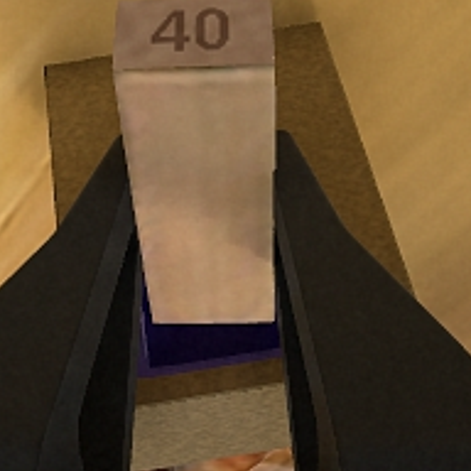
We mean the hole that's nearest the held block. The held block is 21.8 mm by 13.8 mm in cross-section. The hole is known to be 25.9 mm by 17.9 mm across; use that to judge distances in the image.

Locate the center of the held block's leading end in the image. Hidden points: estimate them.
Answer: (212, 289)
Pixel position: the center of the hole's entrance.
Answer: (211, 312)
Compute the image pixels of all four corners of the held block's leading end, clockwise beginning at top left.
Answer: (154, 258), (270, 257), (274, 323), (152, 324)
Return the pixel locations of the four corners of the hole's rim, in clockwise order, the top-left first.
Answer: (135, 281), (270, 259), (292, 346), (147, 369)
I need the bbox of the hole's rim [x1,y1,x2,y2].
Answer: [135, 259, 292, 369]
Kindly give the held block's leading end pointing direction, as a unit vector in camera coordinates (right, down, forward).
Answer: [0.09, 0.70, 0.71]
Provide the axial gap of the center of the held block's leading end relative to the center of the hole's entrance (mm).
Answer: 4.7 mm
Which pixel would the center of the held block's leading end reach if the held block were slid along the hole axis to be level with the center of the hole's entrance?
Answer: (214, 302)
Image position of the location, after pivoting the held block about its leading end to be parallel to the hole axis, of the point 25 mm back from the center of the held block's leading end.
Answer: (205, 212)
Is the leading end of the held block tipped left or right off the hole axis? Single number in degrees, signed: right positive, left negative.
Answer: -1
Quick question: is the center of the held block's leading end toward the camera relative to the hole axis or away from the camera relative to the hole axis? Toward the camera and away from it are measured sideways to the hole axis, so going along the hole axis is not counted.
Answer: Away
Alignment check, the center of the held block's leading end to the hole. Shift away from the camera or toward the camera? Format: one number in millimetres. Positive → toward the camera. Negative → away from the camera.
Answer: 1.9
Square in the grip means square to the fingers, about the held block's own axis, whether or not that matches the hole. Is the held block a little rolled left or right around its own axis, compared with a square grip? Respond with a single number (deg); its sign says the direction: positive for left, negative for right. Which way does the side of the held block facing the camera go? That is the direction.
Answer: 0
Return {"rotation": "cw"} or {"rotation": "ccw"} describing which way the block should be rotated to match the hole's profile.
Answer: {"rotation": "ccw"}
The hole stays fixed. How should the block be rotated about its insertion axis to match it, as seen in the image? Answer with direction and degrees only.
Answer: counterclockwise 9 degrees
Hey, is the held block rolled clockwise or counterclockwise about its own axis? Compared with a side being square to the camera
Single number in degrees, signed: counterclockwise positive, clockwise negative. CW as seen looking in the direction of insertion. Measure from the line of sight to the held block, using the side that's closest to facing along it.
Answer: -3
